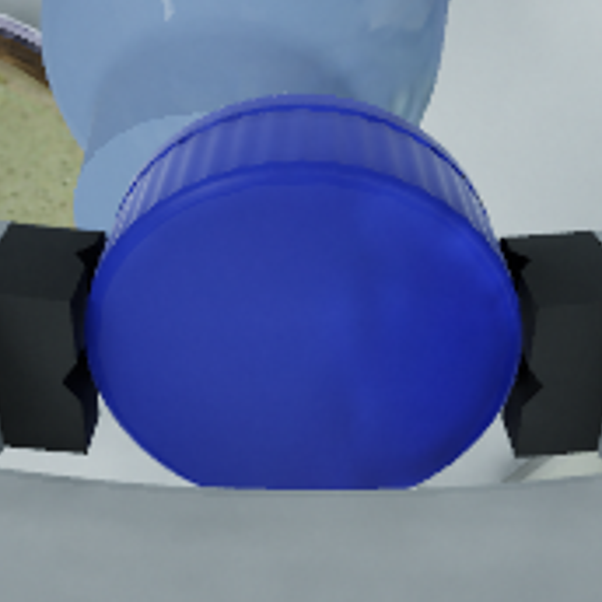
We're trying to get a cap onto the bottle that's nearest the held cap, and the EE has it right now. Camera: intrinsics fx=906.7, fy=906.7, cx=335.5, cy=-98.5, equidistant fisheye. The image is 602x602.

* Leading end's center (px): (302, 269)
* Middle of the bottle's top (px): (224, 232)
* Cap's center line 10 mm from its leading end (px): (302, 318)
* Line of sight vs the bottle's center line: 44.0 degrees
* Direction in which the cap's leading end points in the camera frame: [-0.03, -0.10, 0.99]
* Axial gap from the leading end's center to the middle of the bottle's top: 7 mm
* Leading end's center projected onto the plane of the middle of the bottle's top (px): (301, 222)
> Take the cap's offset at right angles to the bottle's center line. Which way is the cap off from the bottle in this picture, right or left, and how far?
Right, 9 mm
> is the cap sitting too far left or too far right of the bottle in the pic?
too far right
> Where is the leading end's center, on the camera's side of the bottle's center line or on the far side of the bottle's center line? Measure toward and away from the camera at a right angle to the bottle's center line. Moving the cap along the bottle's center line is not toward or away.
Camera's side
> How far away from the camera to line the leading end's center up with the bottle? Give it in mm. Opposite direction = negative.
+2
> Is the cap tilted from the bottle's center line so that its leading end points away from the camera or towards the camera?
Away
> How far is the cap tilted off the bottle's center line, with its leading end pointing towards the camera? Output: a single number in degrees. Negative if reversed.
-17.1
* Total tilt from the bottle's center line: 17.2 degrees
